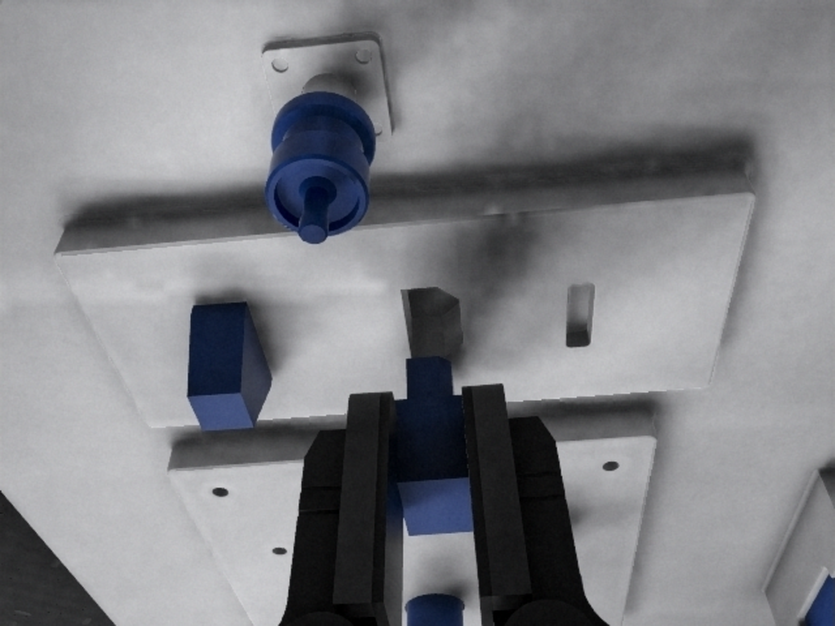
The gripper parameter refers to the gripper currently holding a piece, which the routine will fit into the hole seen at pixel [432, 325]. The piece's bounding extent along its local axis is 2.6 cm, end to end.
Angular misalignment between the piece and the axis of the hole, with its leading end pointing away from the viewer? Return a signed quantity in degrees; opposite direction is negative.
-6
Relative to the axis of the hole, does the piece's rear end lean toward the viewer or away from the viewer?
Away
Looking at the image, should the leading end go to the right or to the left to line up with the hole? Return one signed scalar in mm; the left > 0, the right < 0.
-0.6
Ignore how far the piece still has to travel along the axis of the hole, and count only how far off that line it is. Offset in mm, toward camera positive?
-10.4 mm
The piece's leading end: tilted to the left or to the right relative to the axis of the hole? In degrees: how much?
1° left
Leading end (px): (431, 382)
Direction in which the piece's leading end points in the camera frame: [-0.03, -0.78, 0.63]
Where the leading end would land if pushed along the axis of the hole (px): (431, 362)
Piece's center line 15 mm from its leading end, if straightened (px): (434, 447)
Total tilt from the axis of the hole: 6°
